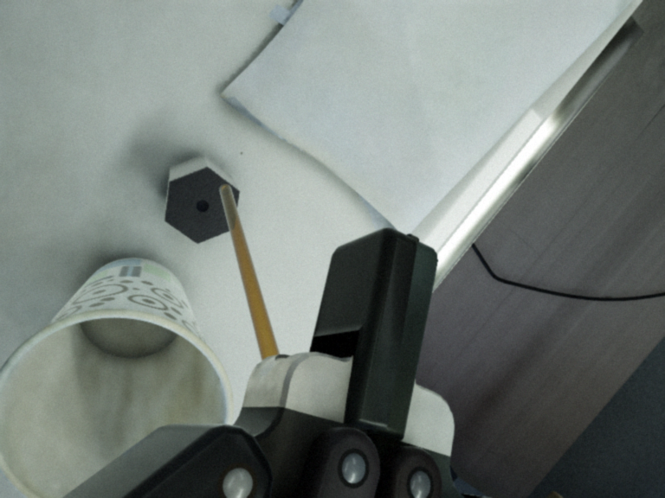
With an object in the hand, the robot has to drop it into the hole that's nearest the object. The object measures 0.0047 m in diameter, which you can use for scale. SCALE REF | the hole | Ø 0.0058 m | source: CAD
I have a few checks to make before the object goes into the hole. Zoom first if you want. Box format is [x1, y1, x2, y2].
[150, 120, 290, 260]
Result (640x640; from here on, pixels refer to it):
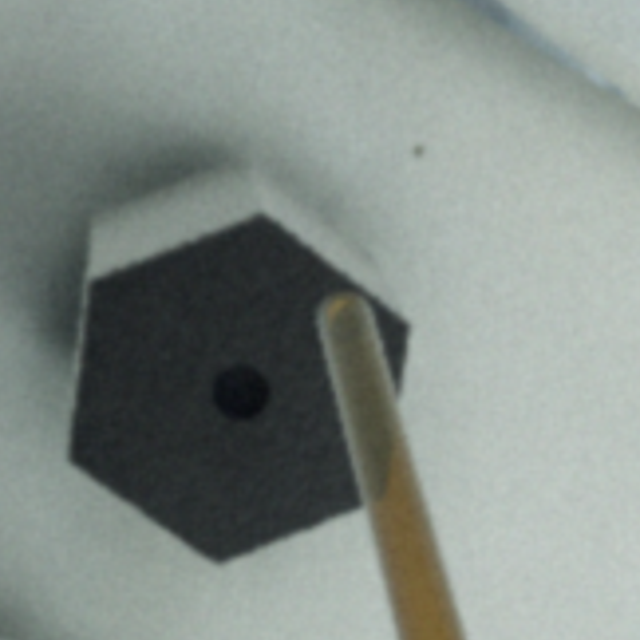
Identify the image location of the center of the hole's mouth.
(240, 392)
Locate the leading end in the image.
(343, 313)
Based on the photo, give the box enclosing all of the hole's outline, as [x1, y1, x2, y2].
[212, 365, 269, 420]
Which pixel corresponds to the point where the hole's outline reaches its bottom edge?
(242, 420)
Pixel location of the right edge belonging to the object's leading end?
(370, 312)
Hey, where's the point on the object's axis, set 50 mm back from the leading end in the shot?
(412, 568)
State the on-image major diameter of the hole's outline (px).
58 px
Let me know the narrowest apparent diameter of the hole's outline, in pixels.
55 px
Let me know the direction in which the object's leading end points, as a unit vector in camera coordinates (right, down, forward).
[-0.26, -0.46, 0.85]
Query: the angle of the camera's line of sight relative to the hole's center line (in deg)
12 degrees
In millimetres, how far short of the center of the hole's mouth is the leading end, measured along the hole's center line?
Unclear when looking along the axis: probably 23 to 53 mm. A side view would settle it.
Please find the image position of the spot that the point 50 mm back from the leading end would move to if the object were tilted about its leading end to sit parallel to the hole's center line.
(396, 436)
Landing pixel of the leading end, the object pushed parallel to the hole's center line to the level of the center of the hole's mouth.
(314, 245)
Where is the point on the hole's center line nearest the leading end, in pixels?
(258, 482)
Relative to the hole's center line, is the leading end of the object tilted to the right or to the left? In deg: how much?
left, 1 degree
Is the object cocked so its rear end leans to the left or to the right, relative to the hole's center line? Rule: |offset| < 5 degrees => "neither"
neither
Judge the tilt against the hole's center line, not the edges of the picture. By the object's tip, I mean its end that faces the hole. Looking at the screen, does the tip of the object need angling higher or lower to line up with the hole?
Lower
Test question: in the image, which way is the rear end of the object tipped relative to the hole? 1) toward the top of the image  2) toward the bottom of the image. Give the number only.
2
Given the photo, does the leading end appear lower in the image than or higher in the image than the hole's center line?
higher
